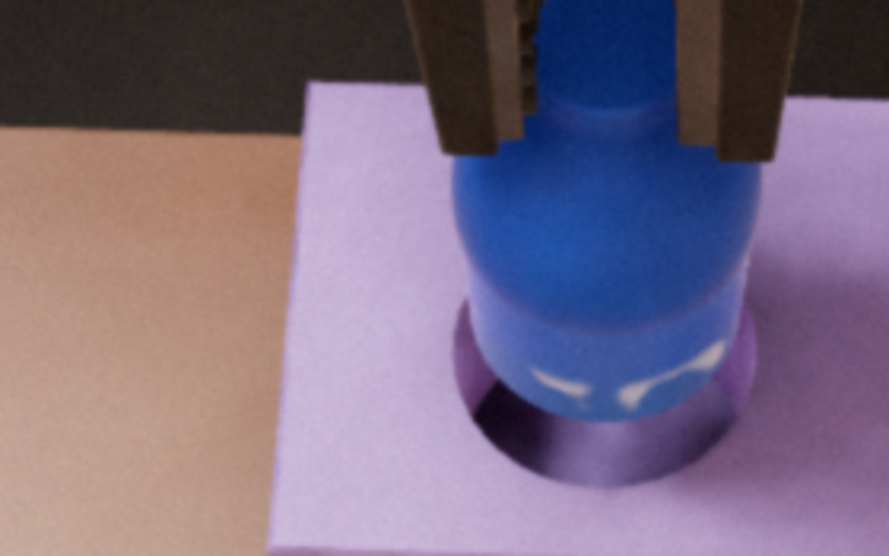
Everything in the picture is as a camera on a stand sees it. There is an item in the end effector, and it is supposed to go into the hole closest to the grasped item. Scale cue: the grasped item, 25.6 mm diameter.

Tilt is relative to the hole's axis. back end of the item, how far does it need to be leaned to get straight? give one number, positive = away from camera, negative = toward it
-3.5°

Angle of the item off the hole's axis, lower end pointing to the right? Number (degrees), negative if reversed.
-0.6

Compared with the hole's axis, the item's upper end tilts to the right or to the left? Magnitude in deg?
0.6° right
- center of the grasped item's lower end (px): (604, 307)
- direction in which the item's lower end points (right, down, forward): [0.03, 0.44, 0.90]
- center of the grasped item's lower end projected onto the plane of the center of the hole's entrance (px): (605, 350)
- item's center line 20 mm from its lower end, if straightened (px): (604, 198)
